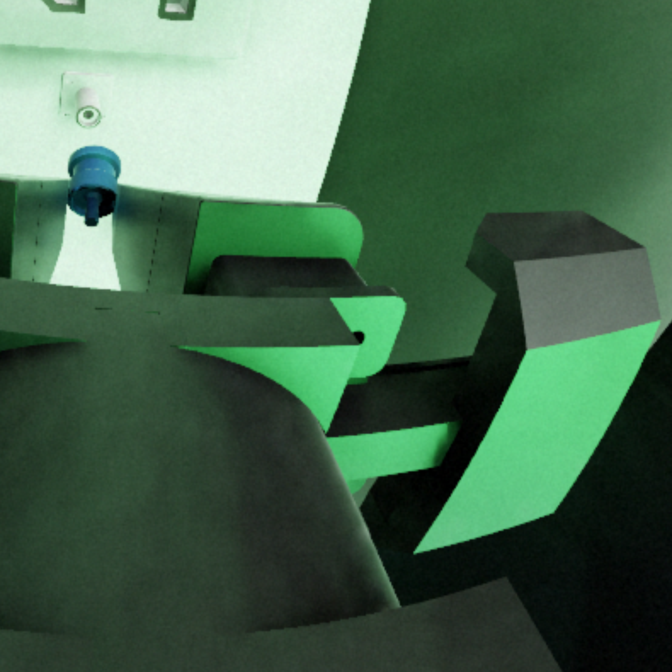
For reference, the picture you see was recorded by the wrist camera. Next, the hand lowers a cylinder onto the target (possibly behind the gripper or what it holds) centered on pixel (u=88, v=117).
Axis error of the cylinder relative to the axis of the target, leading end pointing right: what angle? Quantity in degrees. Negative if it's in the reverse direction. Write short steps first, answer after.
Leading end at (94, 163)
20 mm back along its center line: (91, 217)
If it were straight, that would be at (100, 204)
The difference has a component of 10.1 px left
At about 3.97 px/mm, that's 10.1 / 3.97 = 2.5 mm
Its back end leans asin(2.5 / 20) = 7° that way, so its leading end points right
So: +7
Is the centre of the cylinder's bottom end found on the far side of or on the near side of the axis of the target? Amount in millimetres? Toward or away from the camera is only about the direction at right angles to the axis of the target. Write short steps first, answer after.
Leading end at (94, 163), target at (88, 117)
Gap along the axis ≈ 31.5 mm
Pushed straight on, it lands at (88, 112)
Its miss has a component of 5.2 px to the near side
Scale that way ≈ 2.73 px/mm
Offset = 5.2 / 2.73 = 1.9 mm
So: 1.9 mm to the near side
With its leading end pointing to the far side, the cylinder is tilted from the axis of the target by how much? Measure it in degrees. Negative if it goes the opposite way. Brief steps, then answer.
Leading end at (94, 163)
20 mm back along its center line: (91, 217)
If it were straight, that would be at (100, 204)
The difference has a component of 13.3 px to the far side
At about 3.17 px/mm, that's 13.3 / 3.17 = 4.2 mm
Its back end leans asin(4.2 / 20) = 12° that way, so its leading end points to the near side
So: -12
